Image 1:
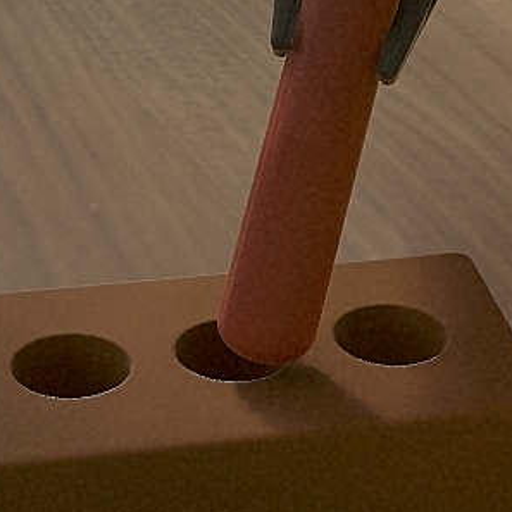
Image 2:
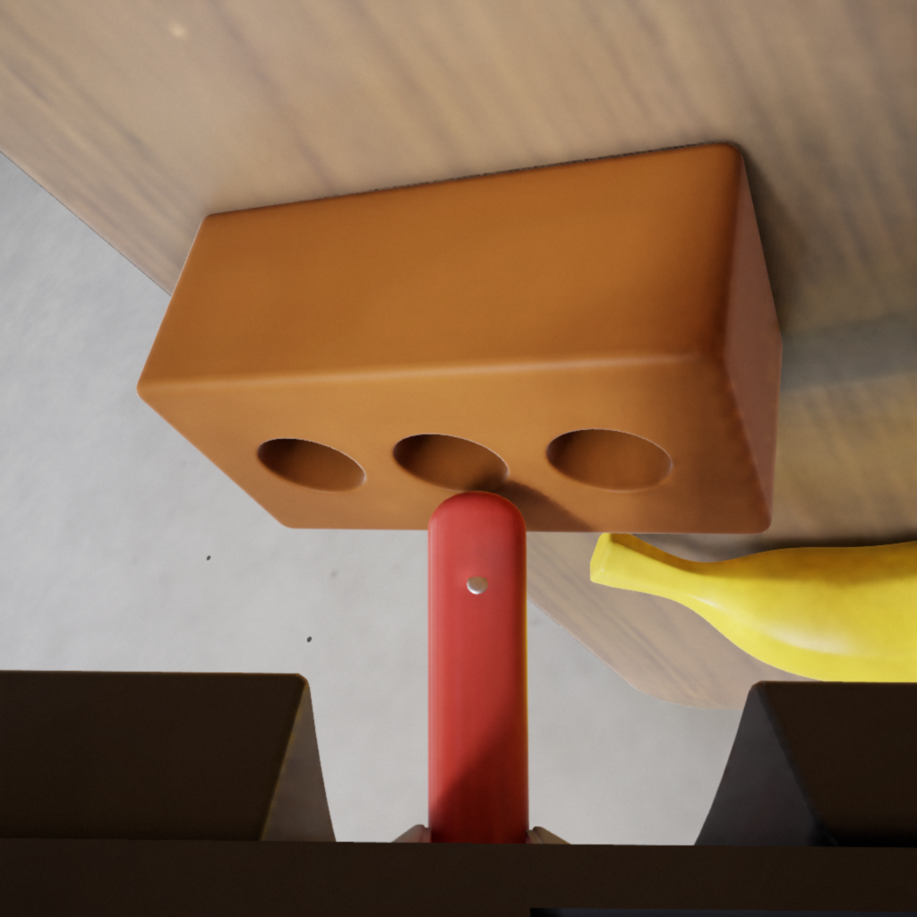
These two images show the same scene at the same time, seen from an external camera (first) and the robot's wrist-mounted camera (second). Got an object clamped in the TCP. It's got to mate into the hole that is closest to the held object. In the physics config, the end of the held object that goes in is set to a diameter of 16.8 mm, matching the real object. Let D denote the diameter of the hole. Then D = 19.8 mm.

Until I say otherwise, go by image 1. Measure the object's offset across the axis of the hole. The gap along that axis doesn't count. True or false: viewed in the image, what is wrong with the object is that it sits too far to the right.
True

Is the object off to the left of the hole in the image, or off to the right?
It's off to the right.

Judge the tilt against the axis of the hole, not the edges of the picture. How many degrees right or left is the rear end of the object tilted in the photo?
10° right.

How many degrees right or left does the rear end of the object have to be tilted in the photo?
10° left.

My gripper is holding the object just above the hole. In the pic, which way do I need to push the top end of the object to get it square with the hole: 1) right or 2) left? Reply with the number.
2

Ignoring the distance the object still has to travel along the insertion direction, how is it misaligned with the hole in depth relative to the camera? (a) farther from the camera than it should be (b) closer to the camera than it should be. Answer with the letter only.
b

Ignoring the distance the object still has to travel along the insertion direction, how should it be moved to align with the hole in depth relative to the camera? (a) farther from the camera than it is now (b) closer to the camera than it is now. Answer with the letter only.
a

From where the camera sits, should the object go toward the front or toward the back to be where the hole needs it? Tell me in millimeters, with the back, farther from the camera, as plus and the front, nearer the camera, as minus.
+5.6 mm
